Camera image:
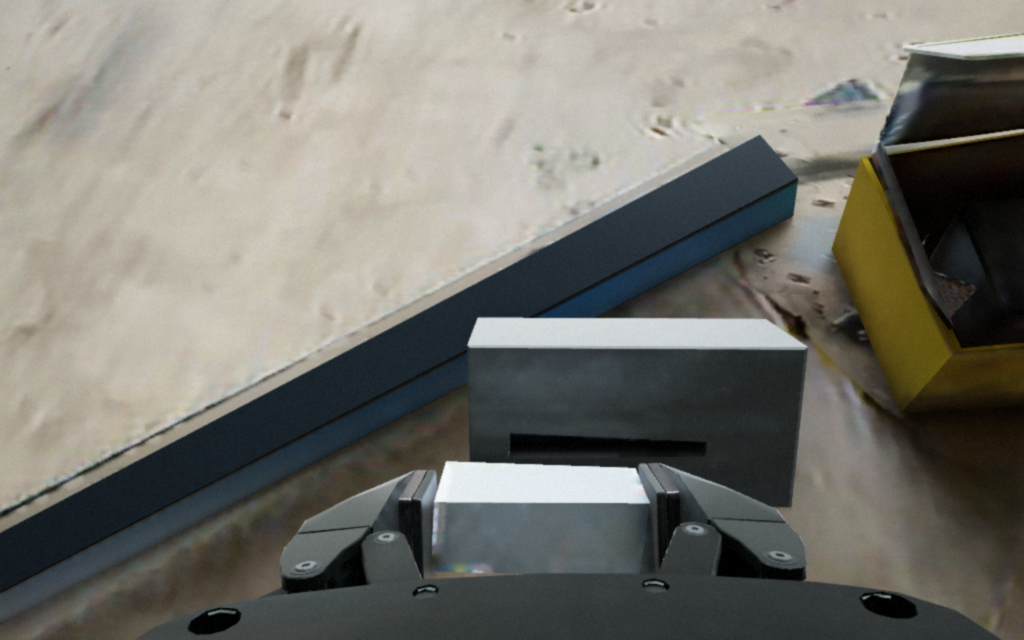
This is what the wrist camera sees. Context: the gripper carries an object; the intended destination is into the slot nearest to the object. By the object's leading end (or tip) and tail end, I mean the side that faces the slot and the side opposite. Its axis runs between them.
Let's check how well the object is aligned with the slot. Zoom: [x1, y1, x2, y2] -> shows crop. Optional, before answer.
[270, 70, 840, 640]
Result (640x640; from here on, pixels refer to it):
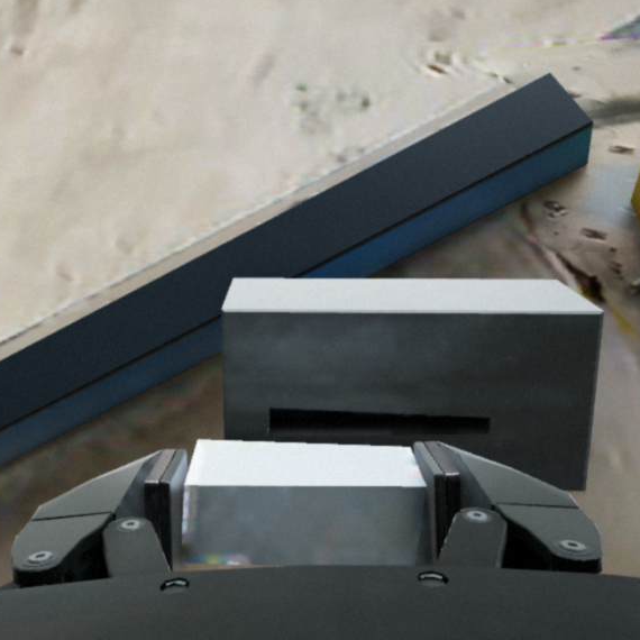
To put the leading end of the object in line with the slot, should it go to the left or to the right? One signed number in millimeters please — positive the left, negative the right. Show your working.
Leading end at (303, 444), slot at (378, 421)
Gap along the axis ≈ 14.5 mm
Pushed straight in, it lands at (302, 417)
Its miss has a component of 74.4 px to the left
Scale that way ≈ 4.14 px/mm
Offset = 74.4 / 4.14 = 18.0 mm
Answer: -18.0
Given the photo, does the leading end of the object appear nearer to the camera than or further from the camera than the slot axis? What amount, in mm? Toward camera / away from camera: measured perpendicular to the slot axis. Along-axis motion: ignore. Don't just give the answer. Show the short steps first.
Leading end at (303, 444), slot at (378, 421)
Gap along the axis ≈ 14.5 mm
Pushed straight in, it lands at (302, 417)
Its miss has a component of 12.5 px nearer to the camera
Scale that way ≈ 3.84 px/mm
Offset = 12.5 / 3.84 = 3.3 mm
Answer: 3.3 mm nearer
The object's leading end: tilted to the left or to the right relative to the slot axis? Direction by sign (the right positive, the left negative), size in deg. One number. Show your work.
Leading end at (303, 444)
10 mm back along its center line: (302, 465)
If it were straight, that would be at (303, 465)
The difference has a component of 0.7 px to the left
At about 4.75 px/mm, that's 0.7 / 4.75 = 0.1 mm
Its tail end leans asin(0.1 / 10) = 1° that way, so its leading end points to the right
Answer: +1
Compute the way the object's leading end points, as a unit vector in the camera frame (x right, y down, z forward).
[0.05, -0.23, 0.97]
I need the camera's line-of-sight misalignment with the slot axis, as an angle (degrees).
25
